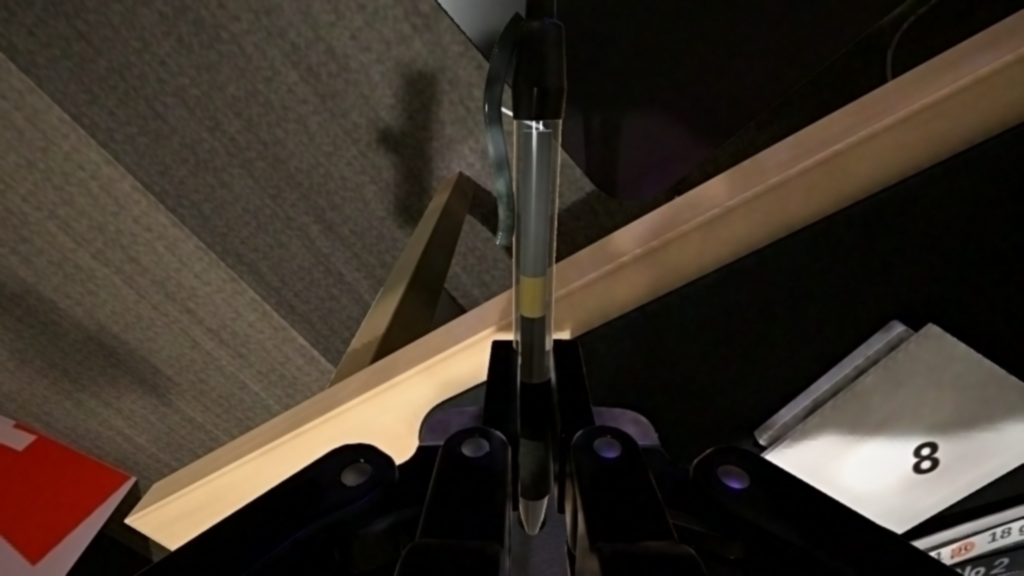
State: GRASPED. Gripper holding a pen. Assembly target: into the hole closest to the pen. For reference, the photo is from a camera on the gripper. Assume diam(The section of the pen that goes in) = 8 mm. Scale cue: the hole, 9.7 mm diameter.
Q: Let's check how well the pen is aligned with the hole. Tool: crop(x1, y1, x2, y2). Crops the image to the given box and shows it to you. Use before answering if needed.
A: crop(440, 396, 620, 576)
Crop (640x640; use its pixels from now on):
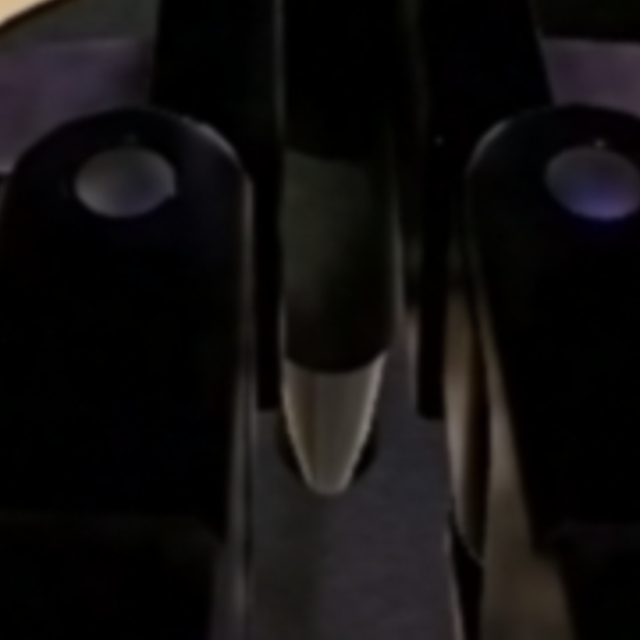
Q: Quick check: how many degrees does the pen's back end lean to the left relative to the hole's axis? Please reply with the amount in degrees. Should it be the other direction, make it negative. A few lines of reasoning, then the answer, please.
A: Leading end at (327, 476)
30 mm back along its center line: (331, 195)
If it were straight, that would be at (332, 235)
The difference has a component of 1.1 px to the left
At about 13.01 px/mm, that's 1.1 / 13.01 = 0.1 mm
Its back end leans asin(0.1 / 30) = 0° that way
Answer: 0
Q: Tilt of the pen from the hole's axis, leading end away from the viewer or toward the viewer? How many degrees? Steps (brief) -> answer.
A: If it were straight, the pen would be seen about 32° from end-on
It's seen about 40° from end-on
Its back end leans 40 - 32 = 8° away from the viewer, so its leading end points toward the viewer
Answer: toward, 8°
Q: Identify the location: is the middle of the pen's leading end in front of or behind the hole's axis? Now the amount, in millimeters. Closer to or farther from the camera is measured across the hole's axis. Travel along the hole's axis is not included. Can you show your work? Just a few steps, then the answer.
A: Leading end at (327, 476), hole at (326, 434)
Gap along the axis ≈ 7.0 mm
Pushed straight in, it lands at (326, 525)
Its miss has a component of 90.6 px toward the viewer
Scale that way ≈ 10.72 px/mm
Offset = 90.6 / 10.72 = 8.5 mm
Answer: in front, 8.5 mm
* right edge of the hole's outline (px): (380, 437)
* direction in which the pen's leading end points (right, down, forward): [0.01, 0.93, 0.37]
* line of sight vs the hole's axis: 34°
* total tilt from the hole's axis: 8°
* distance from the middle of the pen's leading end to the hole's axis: 8.5 mm
